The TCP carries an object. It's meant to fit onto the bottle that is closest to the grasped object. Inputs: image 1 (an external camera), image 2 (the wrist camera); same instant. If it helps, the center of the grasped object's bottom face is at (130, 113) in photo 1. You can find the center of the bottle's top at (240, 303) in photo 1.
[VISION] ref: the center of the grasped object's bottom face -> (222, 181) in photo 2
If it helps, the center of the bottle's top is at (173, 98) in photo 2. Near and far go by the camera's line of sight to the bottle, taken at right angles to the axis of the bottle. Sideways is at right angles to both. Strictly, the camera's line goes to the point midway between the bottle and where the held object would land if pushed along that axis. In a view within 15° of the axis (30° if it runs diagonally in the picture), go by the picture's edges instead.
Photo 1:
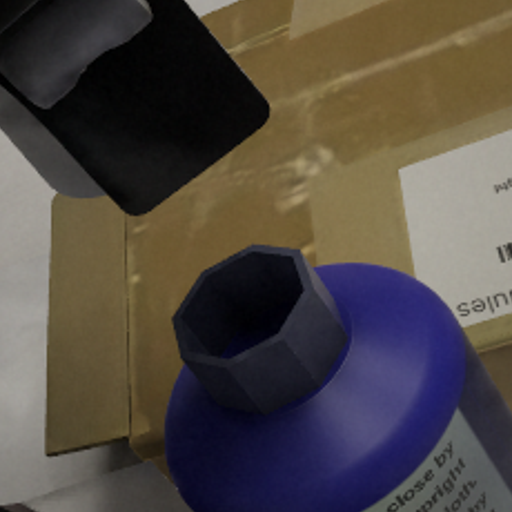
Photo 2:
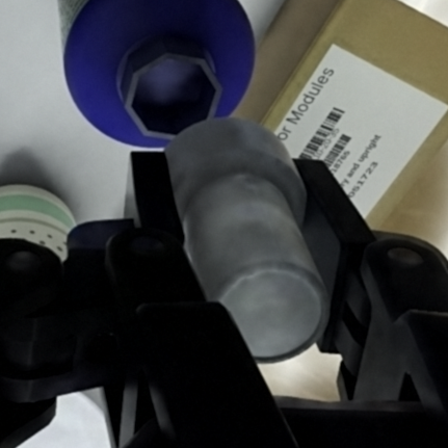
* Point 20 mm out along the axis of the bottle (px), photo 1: (172, 212)
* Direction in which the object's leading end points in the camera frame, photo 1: [0.54, 0.55, 0.64]
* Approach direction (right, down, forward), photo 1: [0.51, 0.62, 0.60]
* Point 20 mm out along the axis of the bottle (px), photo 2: (188, 136)
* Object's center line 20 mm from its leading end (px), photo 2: (240, 231)
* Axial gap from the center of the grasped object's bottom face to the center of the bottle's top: 33.7 mm
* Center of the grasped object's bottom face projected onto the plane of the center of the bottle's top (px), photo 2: (192, 110)
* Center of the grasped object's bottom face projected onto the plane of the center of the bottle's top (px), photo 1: (246, 273)
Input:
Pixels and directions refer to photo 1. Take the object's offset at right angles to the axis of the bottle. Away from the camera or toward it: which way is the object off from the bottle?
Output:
away
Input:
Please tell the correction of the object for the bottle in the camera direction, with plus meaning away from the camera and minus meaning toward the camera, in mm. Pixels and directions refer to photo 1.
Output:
-4.7 mm
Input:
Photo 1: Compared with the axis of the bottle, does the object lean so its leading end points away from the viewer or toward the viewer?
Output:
Away
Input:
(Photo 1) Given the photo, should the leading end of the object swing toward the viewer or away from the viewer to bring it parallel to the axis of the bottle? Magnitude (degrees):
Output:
3 degrees toward
